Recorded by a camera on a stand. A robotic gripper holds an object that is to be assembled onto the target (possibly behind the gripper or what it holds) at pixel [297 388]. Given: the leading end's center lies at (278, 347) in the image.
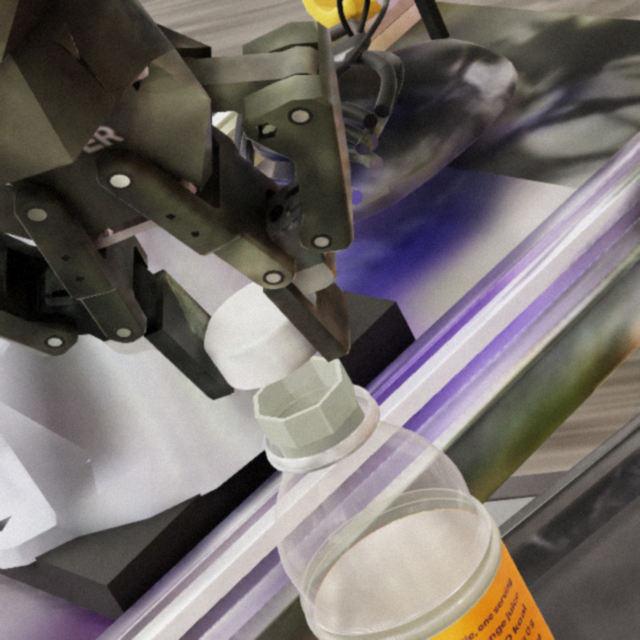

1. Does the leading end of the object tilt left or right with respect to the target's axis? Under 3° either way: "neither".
right
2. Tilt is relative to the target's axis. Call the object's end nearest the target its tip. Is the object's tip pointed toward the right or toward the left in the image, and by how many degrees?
Toward the right, 5°
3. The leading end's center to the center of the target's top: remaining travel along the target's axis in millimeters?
14 mm
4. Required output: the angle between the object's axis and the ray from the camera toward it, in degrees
62°
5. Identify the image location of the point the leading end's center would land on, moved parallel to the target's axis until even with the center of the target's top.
(298, 384)
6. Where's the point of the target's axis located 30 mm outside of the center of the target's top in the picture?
(251, 306)
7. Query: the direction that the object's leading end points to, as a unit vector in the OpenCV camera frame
[0.49, 0.74, 0.46]
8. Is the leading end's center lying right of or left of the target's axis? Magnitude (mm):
right, 1 mm
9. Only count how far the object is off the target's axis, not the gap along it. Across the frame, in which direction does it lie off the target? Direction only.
right
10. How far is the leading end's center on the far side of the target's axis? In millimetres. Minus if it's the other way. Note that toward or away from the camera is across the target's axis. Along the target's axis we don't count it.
1
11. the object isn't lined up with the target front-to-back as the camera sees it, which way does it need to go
forward, toward the camera
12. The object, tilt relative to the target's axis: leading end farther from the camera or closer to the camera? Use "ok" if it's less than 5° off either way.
ok
